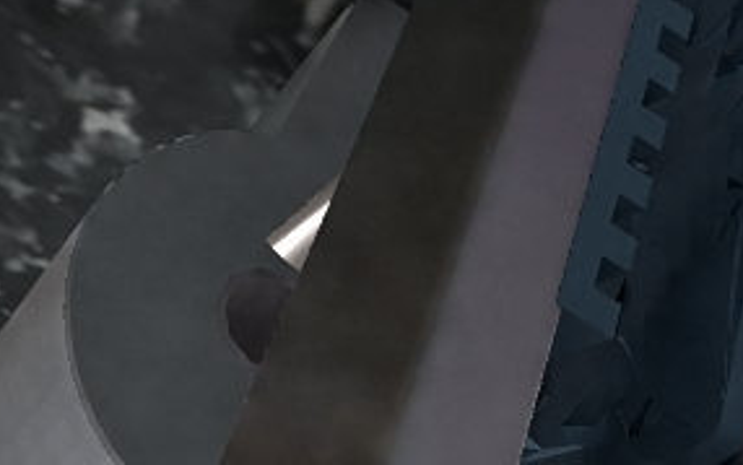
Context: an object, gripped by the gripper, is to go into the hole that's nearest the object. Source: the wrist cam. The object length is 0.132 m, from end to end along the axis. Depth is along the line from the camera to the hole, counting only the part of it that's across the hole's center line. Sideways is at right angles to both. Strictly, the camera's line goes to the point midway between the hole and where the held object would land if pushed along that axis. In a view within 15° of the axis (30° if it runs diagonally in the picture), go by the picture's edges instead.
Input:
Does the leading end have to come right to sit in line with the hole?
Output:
yes
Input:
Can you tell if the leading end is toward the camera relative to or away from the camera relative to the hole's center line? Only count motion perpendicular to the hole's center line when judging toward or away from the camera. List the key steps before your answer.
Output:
Leading end at x=290, y=257, hole at x=270, y=323
Gap along the axis ≈ 22.5 mm
Pushed straight in, it lands at x=199, y=355
Its miss has a component of 73.8 px toward the camera
Scale that way ≈ 8.72 px/mm
Offset = 73.8 / 8.72 = 8.5 mm
Answer: toward
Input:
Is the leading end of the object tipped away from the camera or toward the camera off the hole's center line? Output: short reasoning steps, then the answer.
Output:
If it were straight, the object would be seen about 35° from end-on
It's seen about 47° from end-on
Its back end leans 47 - 35 = 12° away from the camera, so its leading end points toward the camera
Answer: toward
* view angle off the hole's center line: 33°
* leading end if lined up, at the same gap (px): x=363, y=227
